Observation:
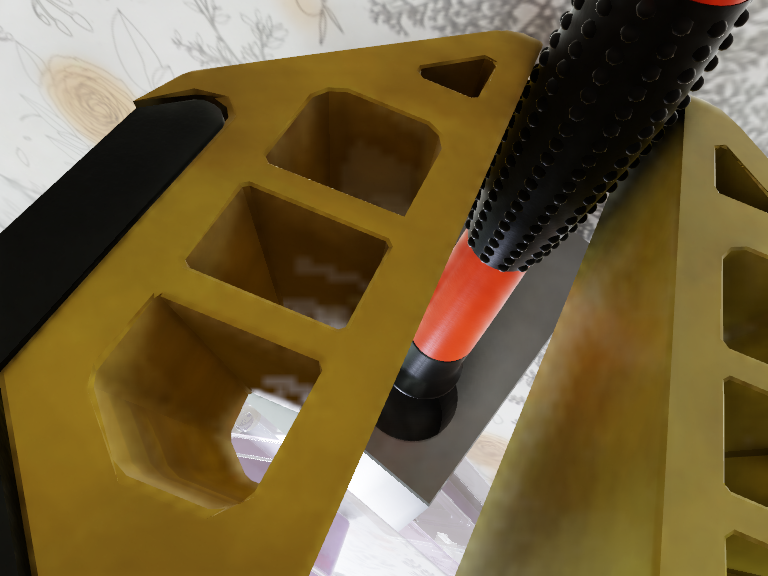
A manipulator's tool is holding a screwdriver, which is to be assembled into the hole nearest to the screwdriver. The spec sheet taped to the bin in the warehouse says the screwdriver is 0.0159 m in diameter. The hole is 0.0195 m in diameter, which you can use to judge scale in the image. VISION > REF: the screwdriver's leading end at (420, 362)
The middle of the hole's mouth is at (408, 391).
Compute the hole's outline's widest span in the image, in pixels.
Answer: 102 px
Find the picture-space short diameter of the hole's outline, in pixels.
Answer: 92 px
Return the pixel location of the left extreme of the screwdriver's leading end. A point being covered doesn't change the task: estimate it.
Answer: (381, 359)
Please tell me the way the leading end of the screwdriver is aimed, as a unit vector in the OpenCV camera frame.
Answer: [-0.18, 0.44, 0.88]
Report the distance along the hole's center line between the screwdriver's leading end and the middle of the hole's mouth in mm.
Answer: 1 mm
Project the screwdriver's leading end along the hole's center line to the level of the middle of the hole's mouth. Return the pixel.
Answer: (419, 365)
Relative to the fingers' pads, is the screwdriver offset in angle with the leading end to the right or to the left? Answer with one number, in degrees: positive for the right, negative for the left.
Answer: -2
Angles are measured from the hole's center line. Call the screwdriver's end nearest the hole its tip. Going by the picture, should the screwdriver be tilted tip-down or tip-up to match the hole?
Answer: tip-down
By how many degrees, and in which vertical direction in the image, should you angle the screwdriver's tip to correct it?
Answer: 3° down
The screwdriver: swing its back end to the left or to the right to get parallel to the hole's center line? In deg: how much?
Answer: right, 1°
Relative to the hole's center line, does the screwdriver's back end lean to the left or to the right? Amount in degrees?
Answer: left, 1°
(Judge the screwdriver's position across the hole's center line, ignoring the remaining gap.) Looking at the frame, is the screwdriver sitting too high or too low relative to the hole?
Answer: Too high
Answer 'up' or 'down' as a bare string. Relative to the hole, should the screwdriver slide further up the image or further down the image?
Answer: down
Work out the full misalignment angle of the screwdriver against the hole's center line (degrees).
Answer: 3°
